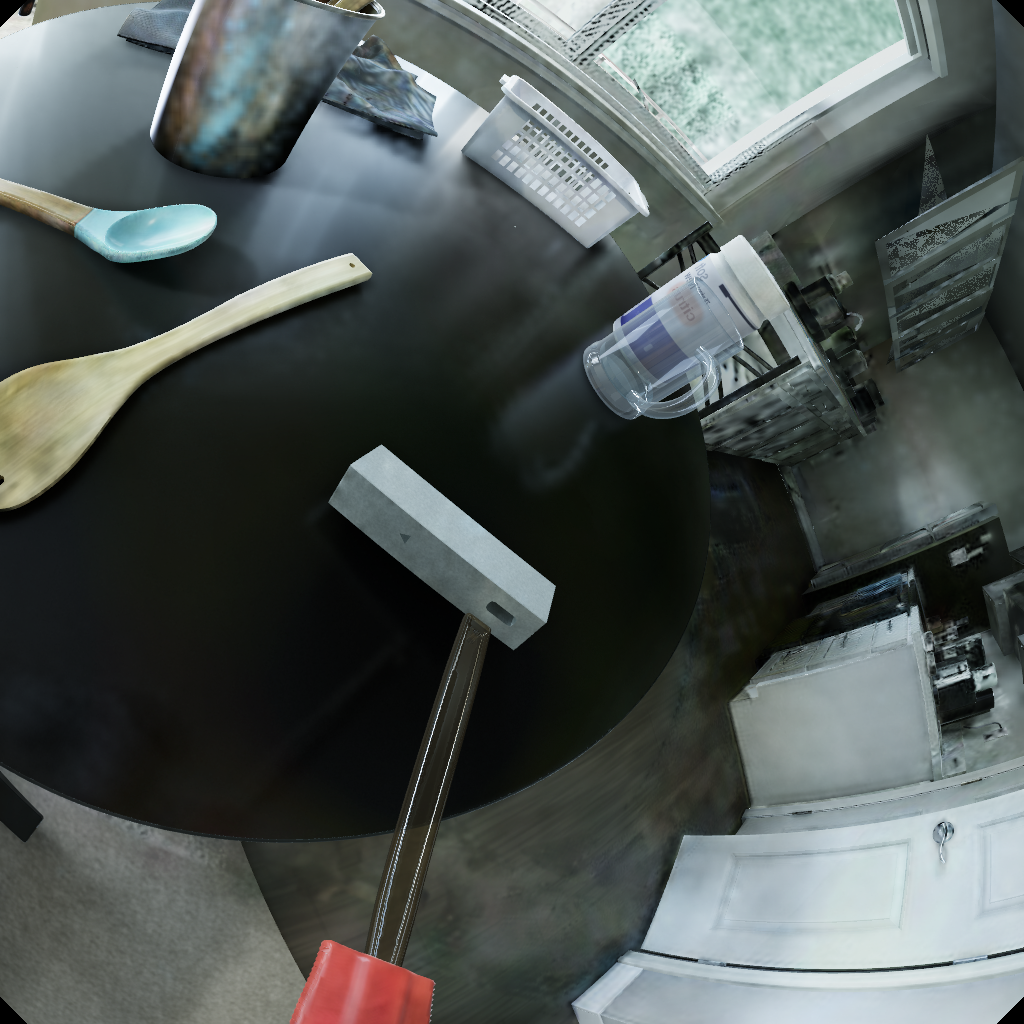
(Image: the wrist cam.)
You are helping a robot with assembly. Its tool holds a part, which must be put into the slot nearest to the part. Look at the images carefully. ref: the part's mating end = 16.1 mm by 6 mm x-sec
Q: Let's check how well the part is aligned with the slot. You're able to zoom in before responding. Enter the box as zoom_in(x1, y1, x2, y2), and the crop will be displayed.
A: zoom_in(440, 580, 570, 710)
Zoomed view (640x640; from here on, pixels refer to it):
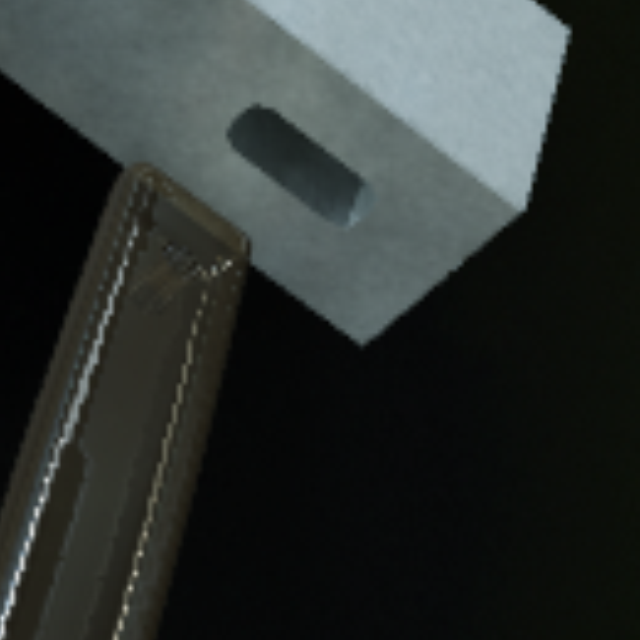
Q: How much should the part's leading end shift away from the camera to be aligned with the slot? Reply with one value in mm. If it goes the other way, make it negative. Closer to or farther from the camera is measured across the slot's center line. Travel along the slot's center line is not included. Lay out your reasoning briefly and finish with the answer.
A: Leading end at [184, 207], slot at [301, 166]
Gap along the axis ≈ 1.9 mm
Pushed straight in, it lands at [189, 197]
Its miss has a component of 71.5 px away from the camera
Scale that way ≈ 7.51 px/mm
Offset = 71.5 / 7.51 = 9.5 mm
=> -9.5
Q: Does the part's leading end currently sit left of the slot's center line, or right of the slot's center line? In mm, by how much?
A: left, 9.4 mm
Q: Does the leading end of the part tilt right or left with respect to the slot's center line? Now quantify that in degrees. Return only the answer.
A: left, 5 deg
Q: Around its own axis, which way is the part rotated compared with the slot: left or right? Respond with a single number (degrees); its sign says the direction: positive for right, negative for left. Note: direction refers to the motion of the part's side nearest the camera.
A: 1
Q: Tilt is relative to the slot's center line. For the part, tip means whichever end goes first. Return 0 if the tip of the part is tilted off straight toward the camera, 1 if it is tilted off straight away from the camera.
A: 1
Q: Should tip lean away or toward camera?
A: toward
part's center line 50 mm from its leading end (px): [97, 515]
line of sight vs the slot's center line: 38 deg
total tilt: 8 deg
